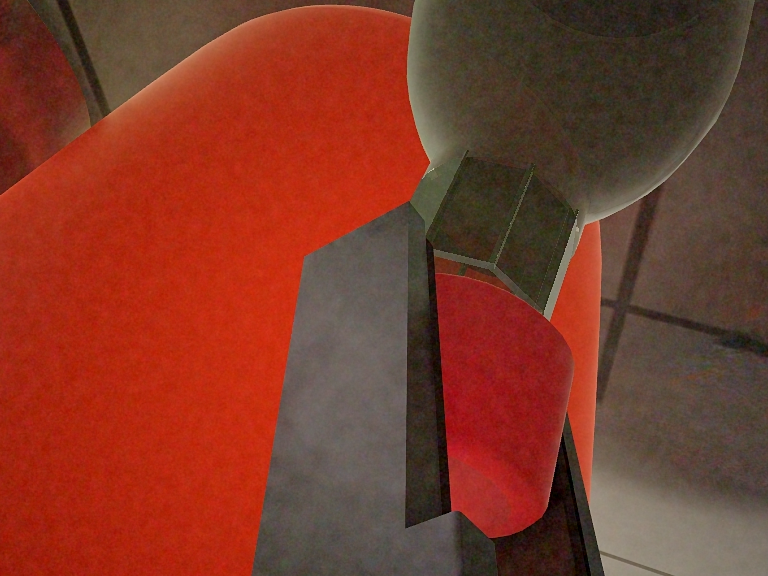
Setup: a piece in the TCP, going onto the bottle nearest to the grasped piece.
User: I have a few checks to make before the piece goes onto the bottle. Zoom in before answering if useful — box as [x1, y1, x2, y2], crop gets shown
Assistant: [280, 80, 680, 480]
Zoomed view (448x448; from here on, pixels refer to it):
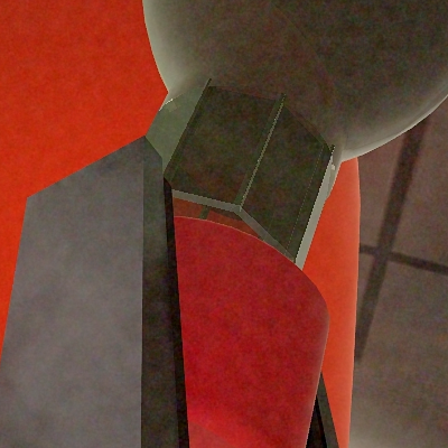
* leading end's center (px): [203, 288]
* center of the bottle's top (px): [198, 259]
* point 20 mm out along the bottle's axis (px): [142, 390]
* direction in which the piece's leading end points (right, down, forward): [0.29, -0.77, 0.57]
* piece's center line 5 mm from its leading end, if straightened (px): [190, 320]
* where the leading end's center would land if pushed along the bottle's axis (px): [213, 263]

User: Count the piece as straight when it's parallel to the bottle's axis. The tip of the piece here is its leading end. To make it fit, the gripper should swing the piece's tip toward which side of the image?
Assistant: Right

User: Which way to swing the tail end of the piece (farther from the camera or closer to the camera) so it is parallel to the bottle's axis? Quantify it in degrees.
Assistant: 0.5 degrees closer

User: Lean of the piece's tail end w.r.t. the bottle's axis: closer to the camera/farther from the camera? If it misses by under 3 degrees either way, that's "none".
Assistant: none

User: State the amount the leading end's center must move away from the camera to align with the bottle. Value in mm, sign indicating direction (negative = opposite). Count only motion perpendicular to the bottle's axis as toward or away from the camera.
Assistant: 0

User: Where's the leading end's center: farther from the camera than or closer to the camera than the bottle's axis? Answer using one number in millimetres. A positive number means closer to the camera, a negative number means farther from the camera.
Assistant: 0

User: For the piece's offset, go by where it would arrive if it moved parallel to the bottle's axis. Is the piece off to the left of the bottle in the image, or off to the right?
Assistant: It's off to the right.

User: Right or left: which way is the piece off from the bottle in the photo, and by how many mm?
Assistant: Right, 2 mm
